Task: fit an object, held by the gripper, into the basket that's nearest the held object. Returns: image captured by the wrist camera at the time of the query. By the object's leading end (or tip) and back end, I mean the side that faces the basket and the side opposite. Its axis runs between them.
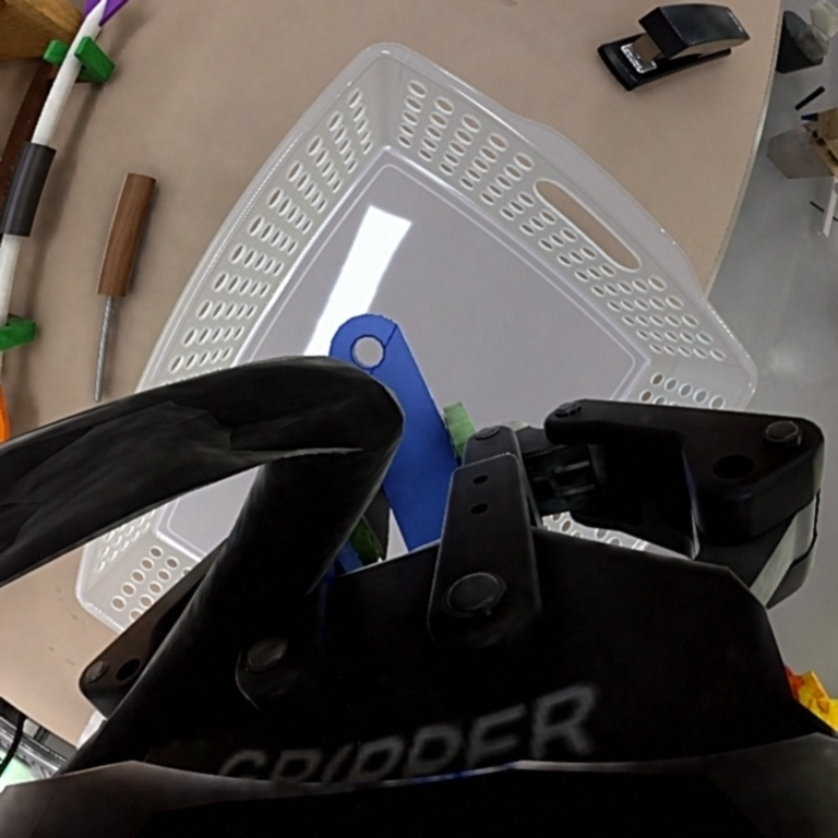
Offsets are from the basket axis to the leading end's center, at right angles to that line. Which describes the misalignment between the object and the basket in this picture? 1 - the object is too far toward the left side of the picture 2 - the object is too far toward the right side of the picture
2

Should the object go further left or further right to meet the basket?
left

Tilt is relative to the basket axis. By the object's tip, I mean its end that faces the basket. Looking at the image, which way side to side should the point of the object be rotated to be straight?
Left

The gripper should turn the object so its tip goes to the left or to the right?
So the tip goes to the left.

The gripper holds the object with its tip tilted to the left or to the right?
The tip is tilted to the right.

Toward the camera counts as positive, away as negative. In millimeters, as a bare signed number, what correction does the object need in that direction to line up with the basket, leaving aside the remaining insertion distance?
-19

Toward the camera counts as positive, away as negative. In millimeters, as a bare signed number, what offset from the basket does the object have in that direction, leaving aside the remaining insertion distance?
19

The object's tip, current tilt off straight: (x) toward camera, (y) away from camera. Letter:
y
